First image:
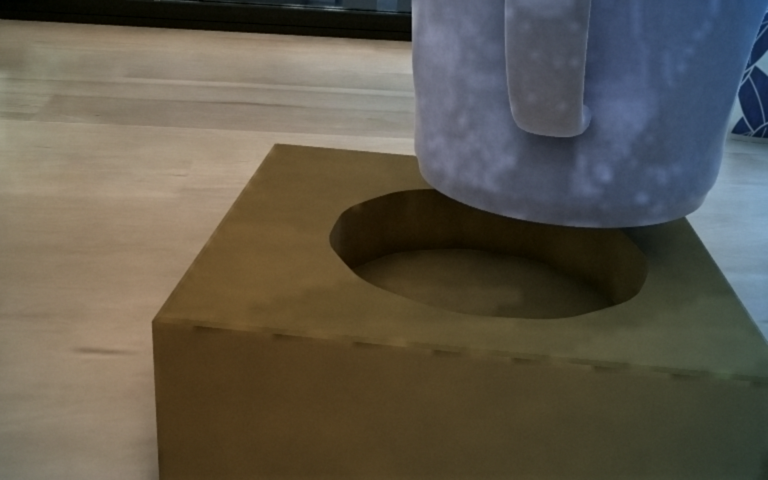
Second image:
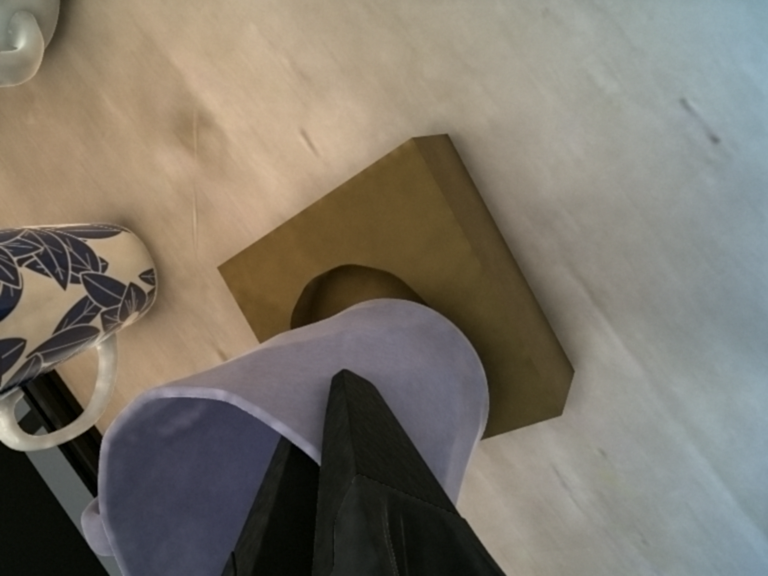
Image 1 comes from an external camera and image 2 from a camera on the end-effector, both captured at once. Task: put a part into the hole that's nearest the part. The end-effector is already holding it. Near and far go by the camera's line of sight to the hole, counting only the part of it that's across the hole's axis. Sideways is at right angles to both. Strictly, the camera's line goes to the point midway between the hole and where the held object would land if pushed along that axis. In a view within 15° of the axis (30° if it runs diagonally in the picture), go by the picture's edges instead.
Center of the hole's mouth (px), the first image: (487, 242)
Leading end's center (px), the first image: (558, 174)
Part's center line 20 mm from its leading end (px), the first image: (569, 92)
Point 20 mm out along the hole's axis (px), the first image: (497, 160)
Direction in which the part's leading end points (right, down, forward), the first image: [-0.04, 0.92, 0.40]
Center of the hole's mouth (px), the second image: (364, 349)
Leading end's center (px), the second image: (401, 383)
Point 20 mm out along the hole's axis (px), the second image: (340, 368)
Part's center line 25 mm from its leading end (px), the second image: (373, 412)
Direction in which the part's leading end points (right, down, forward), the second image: [0.43, -0.25, 0.87]
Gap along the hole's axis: 12.8 mm
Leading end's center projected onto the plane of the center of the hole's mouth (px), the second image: (414, 370)
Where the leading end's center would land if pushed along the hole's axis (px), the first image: (551, 222)
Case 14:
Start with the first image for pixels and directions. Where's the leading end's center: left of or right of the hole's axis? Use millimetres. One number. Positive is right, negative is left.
14.3
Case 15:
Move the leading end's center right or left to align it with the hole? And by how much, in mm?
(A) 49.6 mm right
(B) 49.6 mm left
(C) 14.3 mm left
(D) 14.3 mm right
C
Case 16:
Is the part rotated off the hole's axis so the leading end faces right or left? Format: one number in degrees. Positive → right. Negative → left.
1.4
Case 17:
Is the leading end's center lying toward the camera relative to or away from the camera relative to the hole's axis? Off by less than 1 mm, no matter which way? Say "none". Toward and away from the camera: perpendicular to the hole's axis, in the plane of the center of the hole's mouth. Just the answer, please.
Away
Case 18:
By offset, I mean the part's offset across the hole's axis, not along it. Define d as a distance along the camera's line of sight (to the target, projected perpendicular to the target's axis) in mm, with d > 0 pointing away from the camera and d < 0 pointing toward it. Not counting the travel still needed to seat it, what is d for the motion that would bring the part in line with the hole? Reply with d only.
-18.2
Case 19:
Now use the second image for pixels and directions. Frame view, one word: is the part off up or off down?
down
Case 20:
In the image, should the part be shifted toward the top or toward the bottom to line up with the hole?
Toward the top
